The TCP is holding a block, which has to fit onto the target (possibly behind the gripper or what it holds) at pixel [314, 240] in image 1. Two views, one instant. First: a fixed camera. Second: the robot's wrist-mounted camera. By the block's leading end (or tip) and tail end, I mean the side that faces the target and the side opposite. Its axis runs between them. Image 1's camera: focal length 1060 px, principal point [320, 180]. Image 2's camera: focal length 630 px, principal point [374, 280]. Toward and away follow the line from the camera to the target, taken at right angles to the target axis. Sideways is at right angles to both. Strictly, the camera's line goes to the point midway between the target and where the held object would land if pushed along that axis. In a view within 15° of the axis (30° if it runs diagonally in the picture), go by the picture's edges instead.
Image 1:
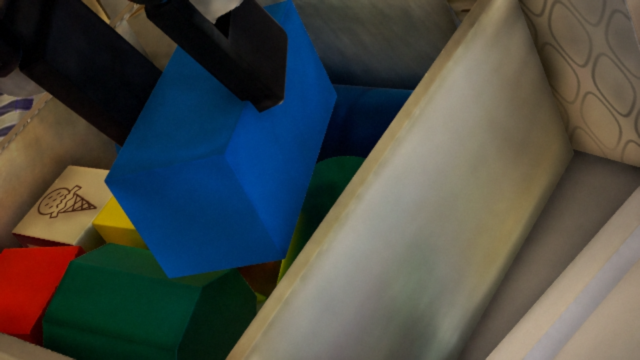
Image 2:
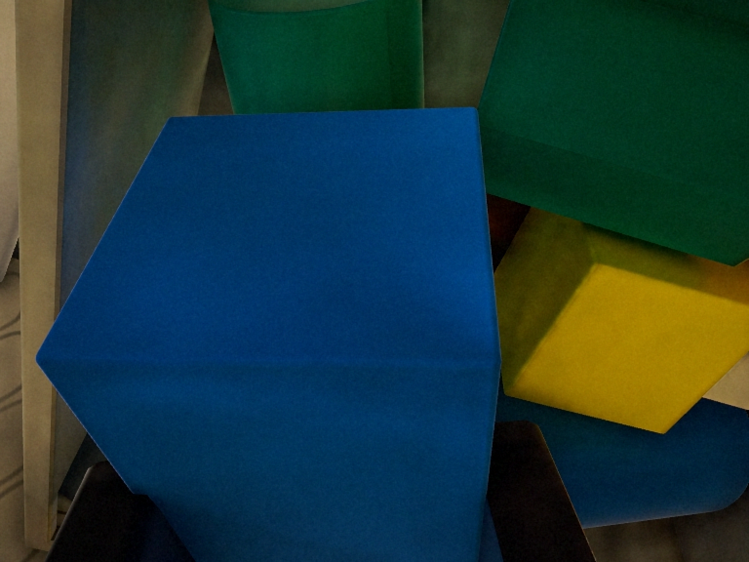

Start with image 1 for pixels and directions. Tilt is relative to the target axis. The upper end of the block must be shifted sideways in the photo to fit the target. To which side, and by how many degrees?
Left, 3°
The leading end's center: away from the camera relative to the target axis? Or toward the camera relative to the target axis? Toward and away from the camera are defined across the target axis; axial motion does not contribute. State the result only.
Away
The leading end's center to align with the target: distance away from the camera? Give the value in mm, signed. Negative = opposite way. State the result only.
-4
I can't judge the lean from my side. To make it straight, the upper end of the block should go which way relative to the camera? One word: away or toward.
toward
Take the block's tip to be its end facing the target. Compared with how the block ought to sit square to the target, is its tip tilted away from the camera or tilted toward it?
Toward it
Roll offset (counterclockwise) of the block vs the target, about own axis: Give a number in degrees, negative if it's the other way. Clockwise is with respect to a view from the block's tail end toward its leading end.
-1
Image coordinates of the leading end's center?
[258, 181]
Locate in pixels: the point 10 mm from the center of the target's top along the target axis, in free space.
[296, 212]
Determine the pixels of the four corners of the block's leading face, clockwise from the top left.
[236, 119], [338, 95], [286, 260], [168, 280]
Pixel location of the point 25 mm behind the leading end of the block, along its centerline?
[211, 97]
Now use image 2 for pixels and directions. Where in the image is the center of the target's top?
[327, 217]
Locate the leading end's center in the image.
[350, 319]
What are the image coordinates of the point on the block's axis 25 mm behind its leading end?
[327, 513]
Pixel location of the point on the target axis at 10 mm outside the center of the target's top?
[318, 259]
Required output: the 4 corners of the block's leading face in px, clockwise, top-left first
[166, 114], [478, 104], [462, 444], [279, 441]
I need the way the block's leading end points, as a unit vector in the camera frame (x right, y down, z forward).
[0.06, -0.71, 0.70]
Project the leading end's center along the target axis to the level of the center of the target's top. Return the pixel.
[363, 224]
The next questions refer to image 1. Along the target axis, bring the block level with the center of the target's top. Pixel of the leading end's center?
[296, 239]
